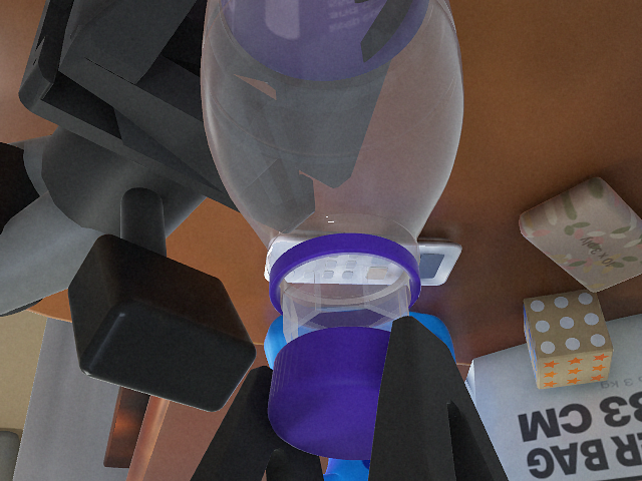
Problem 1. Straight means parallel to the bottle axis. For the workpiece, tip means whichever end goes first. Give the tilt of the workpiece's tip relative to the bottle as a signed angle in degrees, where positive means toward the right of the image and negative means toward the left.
+4.4°
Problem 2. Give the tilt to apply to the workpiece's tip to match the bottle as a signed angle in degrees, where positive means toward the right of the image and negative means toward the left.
-4.4°
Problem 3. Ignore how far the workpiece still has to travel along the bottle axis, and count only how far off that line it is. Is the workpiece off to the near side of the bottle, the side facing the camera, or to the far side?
far
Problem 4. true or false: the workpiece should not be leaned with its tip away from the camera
true
